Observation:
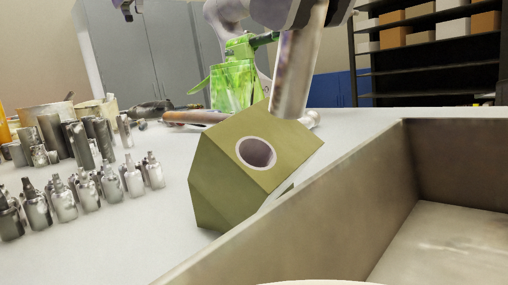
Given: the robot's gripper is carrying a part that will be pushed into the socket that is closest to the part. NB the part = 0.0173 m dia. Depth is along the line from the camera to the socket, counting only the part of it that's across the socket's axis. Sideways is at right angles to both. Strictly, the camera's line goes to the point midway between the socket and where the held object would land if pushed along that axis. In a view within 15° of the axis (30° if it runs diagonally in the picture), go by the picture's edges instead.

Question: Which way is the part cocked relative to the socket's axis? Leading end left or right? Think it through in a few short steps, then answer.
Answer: Leading end at [285, 112]
30 mm back along its center line: [297, 48]
If it were straight, that would be at [316, 60]
The difference has a component of 22.3 px left
At about 2.42 px/mm, that's 22.3 / 2.42 = 9.2 mm
Its rear end leans asin(9.2 / 30) = 18° that way, so its leading end points right
So: Right

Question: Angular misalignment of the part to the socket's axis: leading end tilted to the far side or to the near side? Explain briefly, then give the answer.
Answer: If it were straight, the part would be seen about 54° from end-on
It's seen about 68° from end-on
Its rear end leans 68 - 54 = 14° to the far side, so its leading end points to the near side
So: Near side

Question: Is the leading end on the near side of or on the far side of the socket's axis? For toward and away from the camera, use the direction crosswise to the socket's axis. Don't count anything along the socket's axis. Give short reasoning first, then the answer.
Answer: Leading end at [285, 112], socket at [256, 152]
Gap along the axis ≈ 25.7 mm
Pushed straight in, it lands at [266, 146]
Its miss has a component of 10.2 px to the far side
Scale that way ≈ 1.33 px/mm
Offset = 10.2 / 1.33 = 7.7 mm
So: Far side

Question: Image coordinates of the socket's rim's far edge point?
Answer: [262, 141]

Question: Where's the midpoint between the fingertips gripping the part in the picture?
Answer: [298, 26]

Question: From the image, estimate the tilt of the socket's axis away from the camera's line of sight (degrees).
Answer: 44°

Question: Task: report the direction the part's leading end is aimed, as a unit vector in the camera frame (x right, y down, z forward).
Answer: [-0.12, 0.87, 0.49]
